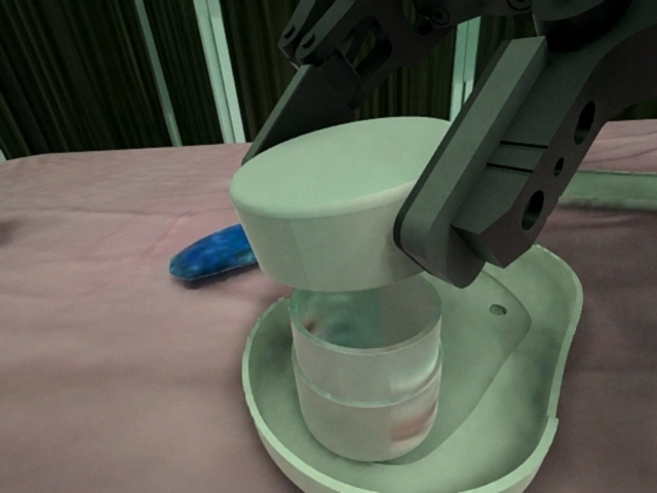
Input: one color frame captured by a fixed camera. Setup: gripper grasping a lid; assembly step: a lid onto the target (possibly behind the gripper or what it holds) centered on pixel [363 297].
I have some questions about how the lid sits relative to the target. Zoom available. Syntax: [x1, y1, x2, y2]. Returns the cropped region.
[110, 60, 490, 440]
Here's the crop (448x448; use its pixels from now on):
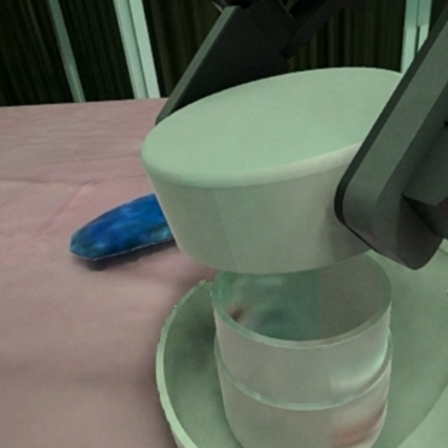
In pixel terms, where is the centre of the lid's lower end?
(290, 191)
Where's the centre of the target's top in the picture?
(299, 281)
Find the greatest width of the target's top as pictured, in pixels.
181 px
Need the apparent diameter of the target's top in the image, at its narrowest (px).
111 px
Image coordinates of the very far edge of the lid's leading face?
(288, 143)
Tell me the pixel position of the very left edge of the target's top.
(211, 283)
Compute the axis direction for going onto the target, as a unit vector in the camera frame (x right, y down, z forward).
[0.08, 0.88, 0.46]
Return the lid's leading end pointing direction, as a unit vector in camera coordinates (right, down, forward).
[0.21, 0.82, 0.53]
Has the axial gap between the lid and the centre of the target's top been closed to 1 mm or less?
No
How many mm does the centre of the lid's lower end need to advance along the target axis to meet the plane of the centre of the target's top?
25.9 mm
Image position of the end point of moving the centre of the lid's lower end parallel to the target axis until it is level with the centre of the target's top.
(295, 285)
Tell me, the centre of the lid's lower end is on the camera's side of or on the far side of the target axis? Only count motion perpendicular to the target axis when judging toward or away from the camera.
Camera's side
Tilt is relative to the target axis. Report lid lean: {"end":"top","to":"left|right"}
{"end":"top","to":"left"}
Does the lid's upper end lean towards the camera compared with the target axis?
Yes
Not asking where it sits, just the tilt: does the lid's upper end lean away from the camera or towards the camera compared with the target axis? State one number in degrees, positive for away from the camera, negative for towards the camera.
-5
